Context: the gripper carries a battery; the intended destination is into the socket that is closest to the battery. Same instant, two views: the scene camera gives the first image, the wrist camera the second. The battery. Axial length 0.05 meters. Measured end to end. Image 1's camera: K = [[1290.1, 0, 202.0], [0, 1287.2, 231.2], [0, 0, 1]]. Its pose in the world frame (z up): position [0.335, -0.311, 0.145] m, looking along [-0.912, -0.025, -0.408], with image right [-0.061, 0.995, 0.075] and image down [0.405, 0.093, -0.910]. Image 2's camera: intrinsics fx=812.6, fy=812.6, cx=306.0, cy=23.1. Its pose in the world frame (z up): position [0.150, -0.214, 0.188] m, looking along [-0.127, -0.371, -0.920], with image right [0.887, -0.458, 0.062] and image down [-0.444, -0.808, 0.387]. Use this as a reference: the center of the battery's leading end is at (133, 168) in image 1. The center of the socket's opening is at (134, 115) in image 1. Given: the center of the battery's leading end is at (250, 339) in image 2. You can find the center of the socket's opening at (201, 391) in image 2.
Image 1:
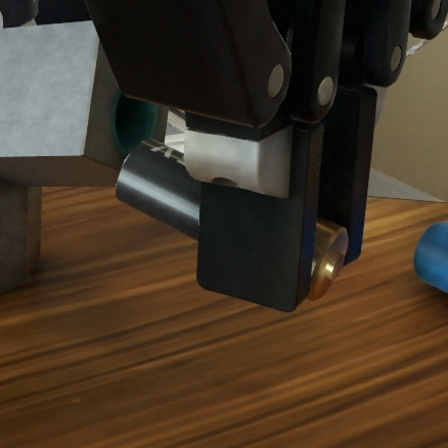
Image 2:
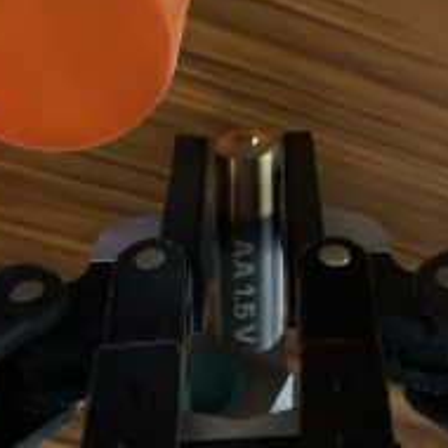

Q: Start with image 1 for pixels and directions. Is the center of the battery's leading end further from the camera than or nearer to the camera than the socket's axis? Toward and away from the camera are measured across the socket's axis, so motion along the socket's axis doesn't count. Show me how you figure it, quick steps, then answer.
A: Image 1: leading end at (133, 168), socket at (134, 115)
Image 2: leading end at (250, 339), socket at (201, 391)
Let g be the gap along the axis, d the offset away from image 1's camera, and s the offset downward in image 1
s ≈ 11.3 mm
In image 1 it looks -0.7 mm out along the axis: 0.81 g + 0.58 d - 0.01 s = -0.7
In image 2 it looks 12.0 mm across the axis (right is positive): -0.92 d + 0.39 s = 12.0
Solving: g = 5.2 mm, d = -8.3 mm
Answer: nearer

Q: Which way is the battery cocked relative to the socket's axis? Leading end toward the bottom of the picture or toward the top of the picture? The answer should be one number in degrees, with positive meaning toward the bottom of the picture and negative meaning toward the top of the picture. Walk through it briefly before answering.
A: Leading end at (133, 168)
30 mm back along its center line: (254, 226)
If it were straight, that would be at (257, 167)
The difference has a component of 59.5 px toward the bottom of the picture
At about 5.01 px/mm, that's 59.5 / 5.01 = 11.9 mm
Its tail end leans asin(11.9 / 30) = 23° that way, so its leading end points toward the top of the picture
Answer: -23

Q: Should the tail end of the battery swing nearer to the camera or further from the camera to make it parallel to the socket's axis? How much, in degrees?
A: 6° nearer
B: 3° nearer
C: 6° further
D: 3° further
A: A
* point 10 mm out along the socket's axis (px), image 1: (173, 113)
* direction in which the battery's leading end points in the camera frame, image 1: [-0.83, -0.41, 0.39]
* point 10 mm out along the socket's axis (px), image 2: (199, 367)
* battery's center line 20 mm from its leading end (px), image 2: (249, 259)
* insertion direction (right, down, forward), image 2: [-0.02, 0.79, 0.62]
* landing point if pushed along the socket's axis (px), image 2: (250, 351)
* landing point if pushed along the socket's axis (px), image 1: (113, 168)

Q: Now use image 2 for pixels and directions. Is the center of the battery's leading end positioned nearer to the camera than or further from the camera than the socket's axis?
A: further

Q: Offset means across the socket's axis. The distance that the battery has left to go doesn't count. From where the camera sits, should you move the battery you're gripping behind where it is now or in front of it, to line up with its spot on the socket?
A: In front
